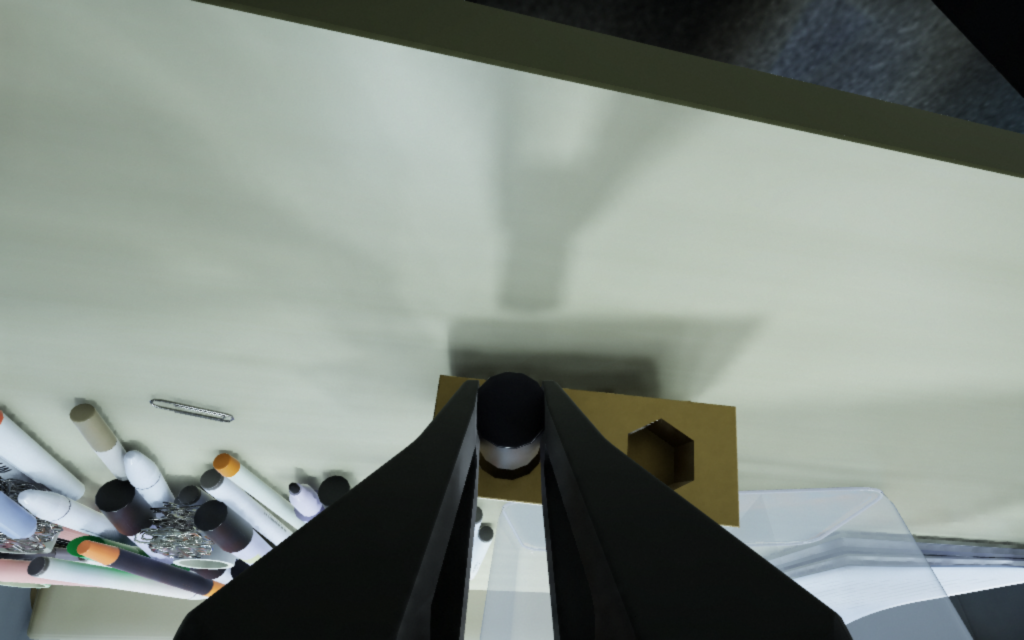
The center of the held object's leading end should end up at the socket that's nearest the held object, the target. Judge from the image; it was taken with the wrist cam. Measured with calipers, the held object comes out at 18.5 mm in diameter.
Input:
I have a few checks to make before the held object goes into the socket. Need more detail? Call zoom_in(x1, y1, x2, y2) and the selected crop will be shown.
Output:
zoom_in(440, 340, 590, 490)
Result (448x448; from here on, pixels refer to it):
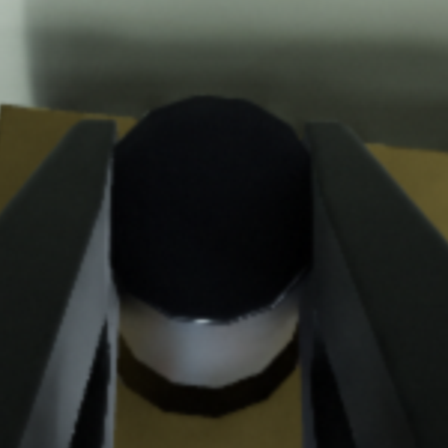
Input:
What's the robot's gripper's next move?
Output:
It's lined up and straight, so slide it straight in.
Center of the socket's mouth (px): [203, 297]
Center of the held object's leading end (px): [206, 286]
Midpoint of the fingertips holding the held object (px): [209, 184]
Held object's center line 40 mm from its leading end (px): [210, 214]
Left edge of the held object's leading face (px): [108, 286]
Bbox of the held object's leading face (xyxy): [110, 189, 303, 388]
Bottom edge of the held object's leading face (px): [206, 389]
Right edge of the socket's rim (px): [319, 297]
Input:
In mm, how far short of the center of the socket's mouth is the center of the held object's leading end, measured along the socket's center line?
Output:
Unclear when looking along the axis: roughly 0 to 17 mm. A look from the side would help.
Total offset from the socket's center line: 0.3 mm
